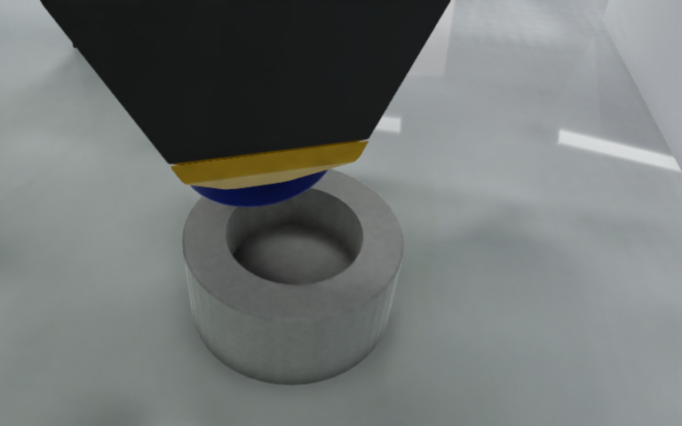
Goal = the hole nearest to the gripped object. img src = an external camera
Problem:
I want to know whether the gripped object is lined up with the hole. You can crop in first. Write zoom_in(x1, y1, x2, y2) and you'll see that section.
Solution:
zoom_in(30, 6, 450, 426)
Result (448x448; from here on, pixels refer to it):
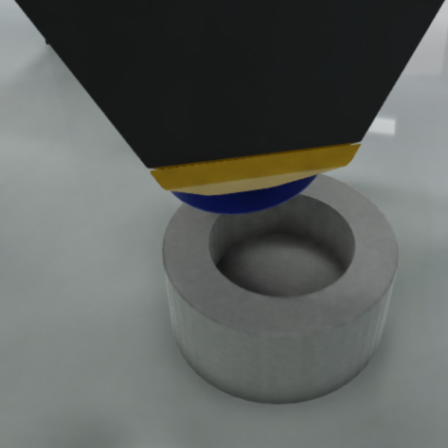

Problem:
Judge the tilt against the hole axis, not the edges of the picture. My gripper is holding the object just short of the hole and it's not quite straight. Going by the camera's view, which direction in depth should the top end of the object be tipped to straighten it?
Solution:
Away from the camera

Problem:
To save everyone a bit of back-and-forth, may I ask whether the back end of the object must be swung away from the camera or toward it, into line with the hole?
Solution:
Away

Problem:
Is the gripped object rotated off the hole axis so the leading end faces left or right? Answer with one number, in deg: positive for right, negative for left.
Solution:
+8

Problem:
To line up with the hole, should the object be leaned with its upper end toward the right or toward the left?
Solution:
Its upper end should be leaned toward the right.

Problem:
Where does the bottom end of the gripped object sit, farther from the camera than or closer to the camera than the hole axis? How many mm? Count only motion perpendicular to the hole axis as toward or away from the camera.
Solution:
Closer, 2 mm

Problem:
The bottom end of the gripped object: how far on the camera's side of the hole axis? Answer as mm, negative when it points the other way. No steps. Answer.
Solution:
+2
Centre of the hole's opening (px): (282, 240)
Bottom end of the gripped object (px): (245, 158)
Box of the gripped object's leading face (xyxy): [163, 108, 326, 218]
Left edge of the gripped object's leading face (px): (163, 165)
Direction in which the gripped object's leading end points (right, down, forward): [0.06, 0.68, 0.73]
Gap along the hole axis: 33 mm
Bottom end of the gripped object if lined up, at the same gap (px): (286, 154)
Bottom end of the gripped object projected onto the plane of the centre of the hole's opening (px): (245, 245)
